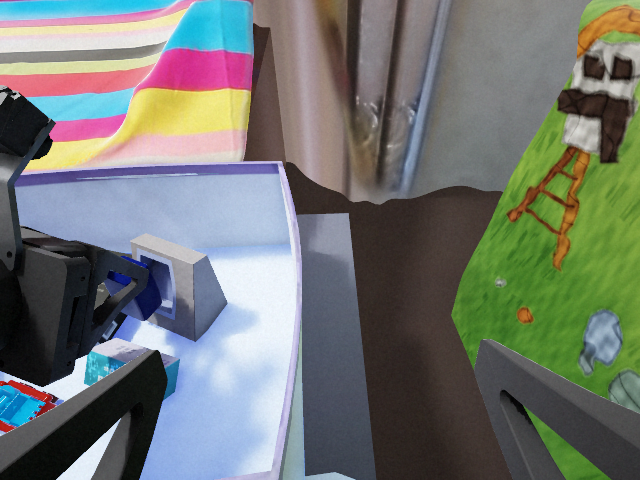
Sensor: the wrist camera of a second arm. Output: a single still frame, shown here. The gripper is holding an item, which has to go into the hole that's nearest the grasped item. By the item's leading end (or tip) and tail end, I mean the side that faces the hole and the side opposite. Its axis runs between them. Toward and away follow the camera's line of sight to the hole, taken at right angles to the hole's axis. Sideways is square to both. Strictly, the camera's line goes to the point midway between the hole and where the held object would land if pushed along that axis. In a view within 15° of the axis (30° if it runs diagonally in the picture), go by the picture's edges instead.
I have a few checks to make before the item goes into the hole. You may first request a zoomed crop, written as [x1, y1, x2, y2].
[80, 190, 230, 340]
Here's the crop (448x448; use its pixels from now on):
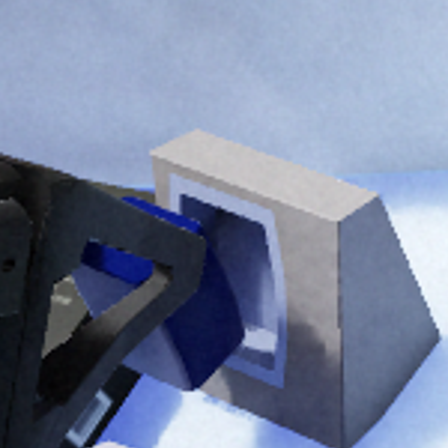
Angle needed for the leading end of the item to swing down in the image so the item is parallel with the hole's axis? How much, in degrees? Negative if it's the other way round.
13
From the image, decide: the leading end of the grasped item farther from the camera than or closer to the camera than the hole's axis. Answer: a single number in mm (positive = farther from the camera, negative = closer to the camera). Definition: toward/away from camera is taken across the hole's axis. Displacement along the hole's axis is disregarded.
-5.0
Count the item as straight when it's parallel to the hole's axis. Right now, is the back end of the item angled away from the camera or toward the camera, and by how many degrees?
Away from the camera, 11 degrees
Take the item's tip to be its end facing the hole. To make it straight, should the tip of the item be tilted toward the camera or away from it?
The tip should be tilted 11° away from the camera.
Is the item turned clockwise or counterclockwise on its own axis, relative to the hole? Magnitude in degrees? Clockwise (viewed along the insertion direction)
Clockwise, 2°
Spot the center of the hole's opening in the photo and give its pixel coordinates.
x=228, y=284
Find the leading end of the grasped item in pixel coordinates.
x=191, y=266
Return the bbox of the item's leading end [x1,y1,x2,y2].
[121, 190, 254, 336]
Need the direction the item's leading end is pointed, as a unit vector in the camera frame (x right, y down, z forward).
[0.36, -0.62, 0.70]
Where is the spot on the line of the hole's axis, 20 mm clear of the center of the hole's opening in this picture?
x=174, y=320
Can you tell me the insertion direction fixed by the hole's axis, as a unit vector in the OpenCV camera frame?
[0.35, -0.38, 0.86]
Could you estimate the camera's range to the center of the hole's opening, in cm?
33.9 cm
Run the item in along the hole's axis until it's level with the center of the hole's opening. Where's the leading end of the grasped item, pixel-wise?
x=216, y=251
